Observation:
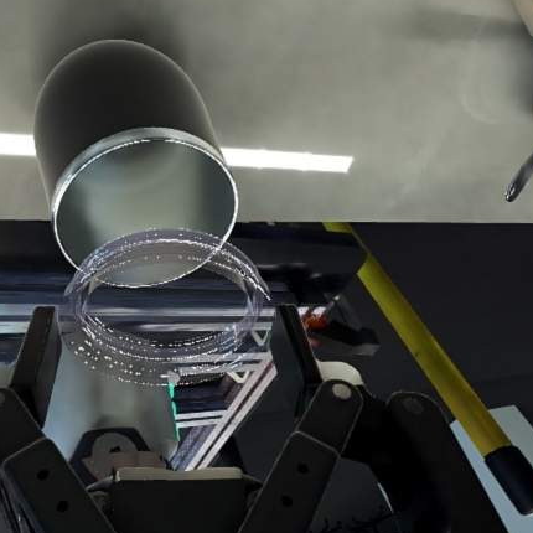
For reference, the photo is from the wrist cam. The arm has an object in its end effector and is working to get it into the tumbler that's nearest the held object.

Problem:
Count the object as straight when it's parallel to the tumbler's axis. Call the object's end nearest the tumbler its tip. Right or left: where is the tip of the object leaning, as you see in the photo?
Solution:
right
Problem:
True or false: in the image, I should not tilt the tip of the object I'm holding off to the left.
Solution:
False
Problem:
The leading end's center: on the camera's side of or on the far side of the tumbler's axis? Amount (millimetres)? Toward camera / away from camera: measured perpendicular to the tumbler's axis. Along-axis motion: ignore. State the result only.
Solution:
far side, 8.8 mm
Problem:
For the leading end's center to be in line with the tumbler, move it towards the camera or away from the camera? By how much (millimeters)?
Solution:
towards, 8.8 mm
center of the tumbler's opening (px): [149, 223]
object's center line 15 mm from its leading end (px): [168, 326]
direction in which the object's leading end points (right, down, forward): [-0.05, -0.74, 0.67]
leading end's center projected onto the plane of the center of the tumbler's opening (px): [150, 239]
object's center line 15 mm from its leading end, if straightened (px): [176, 325]
